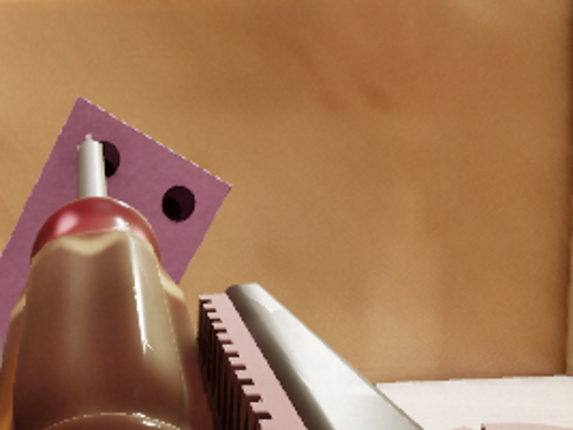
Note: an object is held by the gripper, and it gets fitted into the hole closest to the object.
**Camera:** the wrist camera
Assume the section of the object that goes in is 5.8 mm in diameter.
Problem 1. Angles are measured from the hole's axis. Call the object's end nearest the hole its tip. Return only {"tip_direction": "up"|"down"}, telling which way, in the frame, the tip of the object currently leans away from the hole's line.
{"tip_direction": "up"}
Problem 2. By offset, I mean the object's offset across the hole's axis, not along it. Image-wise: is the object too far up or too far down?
Too far up
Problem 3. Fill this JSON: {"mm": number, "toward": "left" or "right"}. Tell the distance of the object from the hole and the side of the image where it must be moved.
{"mm": 3.6, "toward": "right"}
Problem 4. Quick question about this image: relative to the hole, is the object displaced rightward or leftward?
It's displaced leftward.
